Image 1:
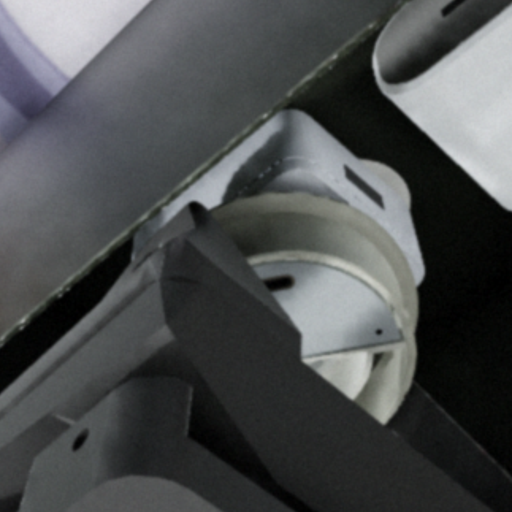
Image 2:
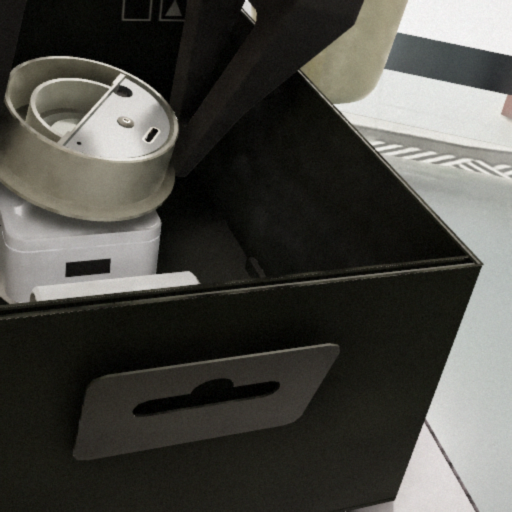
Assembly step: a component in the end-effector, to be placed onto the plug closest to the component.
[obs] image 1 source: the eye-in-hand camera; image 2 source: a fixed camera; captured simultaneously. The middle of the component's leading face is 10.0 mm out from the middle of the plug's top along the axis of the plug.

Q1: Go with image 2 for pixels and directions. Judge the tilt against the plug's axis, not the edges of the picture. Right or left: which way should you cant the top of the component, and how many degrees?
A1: Left, 10 degrees

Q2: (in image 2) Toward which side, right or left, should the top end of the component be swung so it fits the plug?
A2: left

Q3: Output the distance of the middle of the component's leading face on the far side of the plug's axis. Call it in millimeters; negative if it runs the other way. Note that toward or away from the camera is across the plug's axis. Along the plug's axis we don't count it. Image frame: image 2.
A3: -1.7

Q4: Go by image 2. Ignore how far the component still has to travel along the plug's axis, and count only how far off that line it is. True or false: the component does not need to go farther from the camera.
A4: False

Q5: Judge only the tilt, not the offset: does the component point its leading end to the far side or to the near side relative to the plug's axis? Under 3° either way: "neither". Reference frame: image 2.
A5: Far side

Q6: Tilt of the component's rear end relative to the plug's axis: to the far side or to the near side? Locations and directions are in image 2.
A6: Near side

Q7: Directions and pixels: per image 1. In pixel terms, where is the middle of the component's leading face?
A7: [279, 313]

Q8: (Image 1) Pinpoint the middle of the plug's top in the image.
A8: [275, 290]

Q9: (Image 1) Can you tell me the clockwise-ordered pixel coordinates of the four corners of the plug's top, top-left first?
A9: [115, 305], [297, 158], [438, 275], [257, 396]

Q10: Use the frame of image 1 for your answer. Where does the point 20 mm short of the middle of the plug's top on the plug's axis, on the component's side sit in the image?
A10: [280, 358]

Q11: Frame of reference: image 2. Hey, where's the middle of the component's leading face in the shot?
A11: [79, 158]

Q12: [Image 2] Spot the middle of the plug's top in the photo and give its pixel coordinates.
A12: [70, 184]

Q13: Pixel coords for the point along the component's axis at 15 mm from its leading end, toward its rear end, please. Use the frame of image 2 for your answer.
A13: [90, 116]

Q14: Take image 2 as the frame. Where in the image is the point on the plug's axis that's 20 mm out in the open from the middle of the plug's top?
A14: [72, 124]

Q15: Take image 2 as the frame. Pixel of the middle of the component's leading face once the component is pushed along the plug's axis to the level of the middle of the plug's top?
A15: [77, 187]

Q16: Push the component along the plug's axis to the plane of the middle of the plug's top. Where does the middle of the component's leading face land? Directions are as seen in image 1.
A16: [276, 281]

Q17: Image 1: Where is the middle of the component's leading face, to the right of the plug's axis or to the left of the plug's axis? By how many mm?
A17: Right, 0.4 mm
